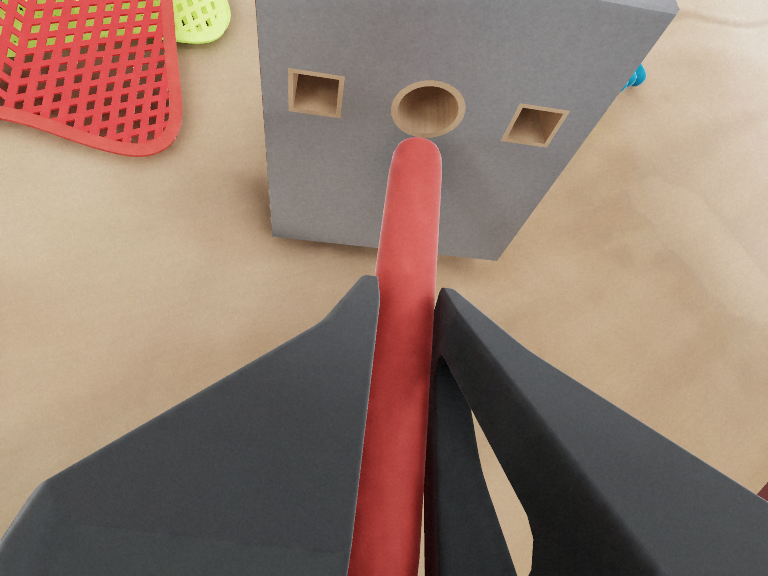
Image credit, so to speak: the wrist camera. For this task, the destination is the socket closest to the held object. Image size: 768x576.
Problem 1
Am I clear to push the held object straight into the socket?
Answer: No. Swing the held object's tail end 4° right, pivoting on its leading end. Shift the held object 2.9 mm right. Then slide it straight in.
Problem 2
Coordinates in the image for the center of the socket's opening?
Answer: (428, 110)
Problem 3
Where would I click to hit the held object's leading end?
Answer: (417, 152)
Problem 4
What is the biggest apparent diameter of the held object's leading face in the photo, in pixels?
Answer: 47 px
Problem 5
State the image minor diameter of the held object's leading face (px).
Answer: 34 px
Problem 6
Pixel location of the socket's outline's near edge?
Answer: (428, 86)
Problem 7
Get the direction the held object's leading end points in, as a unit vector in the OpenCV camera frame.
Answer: [0.10, -0.87, 0.47]
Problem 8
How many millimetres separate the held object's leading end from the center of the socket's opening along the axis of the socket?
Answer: 14.6 mm
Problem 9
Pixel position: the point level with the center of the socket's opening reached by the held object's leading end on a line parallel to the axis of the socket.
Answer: (417, 111)
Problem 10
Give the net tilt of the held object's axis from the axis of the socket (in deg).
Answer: 5°
